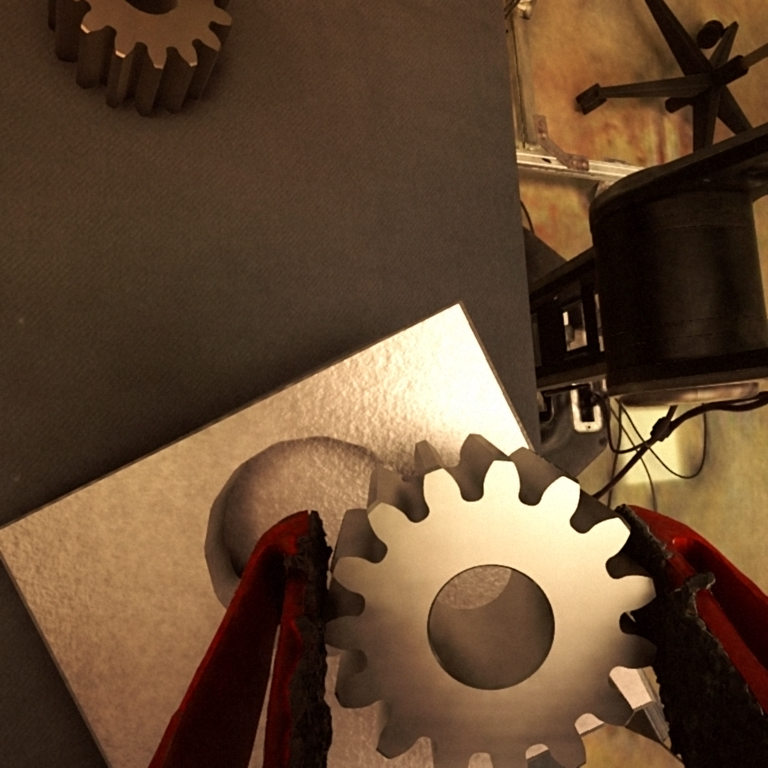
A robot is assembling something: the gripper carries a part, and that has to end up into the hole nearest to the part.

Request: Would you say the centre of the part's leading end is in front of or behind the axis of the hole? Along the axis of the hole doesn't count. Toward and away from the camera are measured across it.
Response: In front
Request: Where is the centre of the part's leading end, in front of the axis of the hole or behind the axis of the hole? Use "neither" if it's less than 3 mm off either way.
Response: In front
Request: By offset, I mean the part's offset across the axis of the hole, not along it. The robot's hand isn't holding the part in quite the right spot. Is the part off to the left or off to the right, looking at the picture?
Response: It's off to the right.
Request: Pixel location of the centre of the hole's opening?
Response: [315, 547]
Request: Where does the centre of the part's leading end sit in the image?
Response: [465, 562]
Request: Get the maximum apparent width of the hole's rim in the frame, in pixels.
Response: 222 px
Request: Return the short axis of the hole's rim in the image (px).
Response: 218 px
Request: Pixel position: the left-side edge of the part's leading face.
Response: [335, 557]
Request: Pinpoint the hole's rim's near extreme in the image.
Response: [319, 435]
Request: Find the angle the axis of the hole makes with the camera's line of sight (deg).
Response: 18°
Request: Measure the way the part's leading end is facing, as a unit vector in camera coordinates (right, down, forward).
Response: [0.00, -0.04, 1.00]
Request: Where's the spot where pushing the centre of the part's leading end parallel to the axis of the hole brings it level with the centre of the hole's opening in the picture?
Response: [450, 522]
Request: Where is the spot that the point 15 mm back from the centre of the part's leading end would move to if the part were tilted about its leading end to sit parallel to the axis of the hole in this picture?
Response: [477, 596]
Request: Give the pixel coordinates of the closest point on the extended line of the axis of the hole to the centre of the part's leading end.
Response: [297, 593]
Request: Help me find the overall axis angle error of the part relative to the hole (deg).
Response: 0°
